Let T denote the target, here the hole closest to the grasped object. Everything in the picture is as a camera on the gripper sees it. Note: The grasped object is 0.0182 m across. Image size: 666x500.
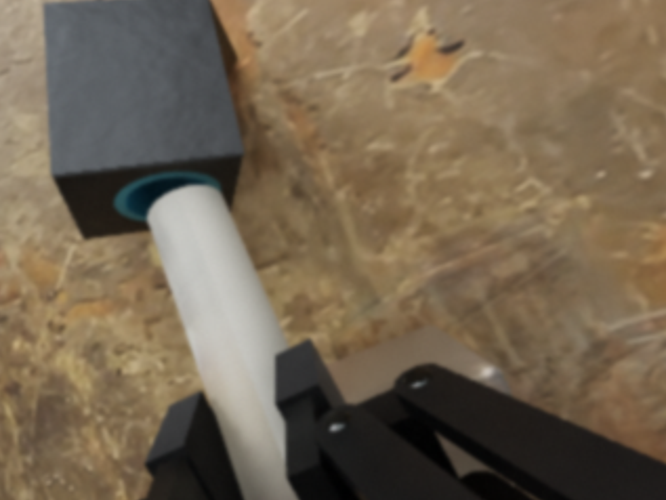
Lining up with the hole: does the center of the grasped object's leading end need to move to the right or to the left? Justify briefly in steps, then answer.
Leading end at [185, 208], hole at [168, 198]
Gap along the axis ≈ 4.9 mm
Pushed straight in, it lands at [182, 190]
Its miss has a component of 14.8 px to the right
Scale that way ≈ 4.17 px/mm
Offset = 14.8 / 4.17 = 3.5 mm
So: Left
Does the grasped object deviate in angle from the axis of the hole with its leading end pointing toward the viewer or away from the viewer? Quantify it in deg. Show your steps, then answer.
If it were straight, the grasped object would be seen about 65° from end-on
It's seen about 58° from end-on
Its back end leans 65 - 58 = 7° toward the viewer, so its leading end points away from the viewer
So: Away, 7°
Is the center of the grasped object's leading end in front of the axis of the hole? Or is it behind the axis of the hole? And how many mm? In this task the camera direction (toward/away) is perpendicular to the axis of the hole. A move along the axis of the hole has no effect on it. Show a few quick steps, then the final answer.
Leading end at [185, 208], hole at [168, 198]
Gap along the axis ≈ 4.9 mm
Pushed straight in, it lands at [182, 190]
Its miss has a component of 6.0 px toward the viewer
Scale that way ≈ 1.9 px/mm
Offset = 6.0 / 1.9 = 3.2 mm
So: In front, 3.2 mm
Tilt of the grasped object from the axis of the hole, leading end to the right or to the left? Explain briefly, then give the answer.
Leading end at [185, 208]
50 mm back along its center line: [269, 425]
If it were straight, that would be at [224, 440]
The difference has a component of 44.5 px to the right
At about 5.33 px/mm, that's 44.5 / 5.33 = 8.3 mm
Its back end leans asin(8.3 / 50) = 10° that way, so its leading end points to the left
So: Left
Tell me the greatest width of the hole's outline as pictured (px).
87 px
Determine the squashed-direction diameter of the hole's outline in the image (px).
39 px
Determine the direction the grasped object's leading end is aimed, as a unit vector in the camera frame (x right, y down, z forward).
[-0.34, -0.80, 0.49]
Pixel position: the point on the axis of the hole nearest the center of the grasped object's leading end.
[171, 216]
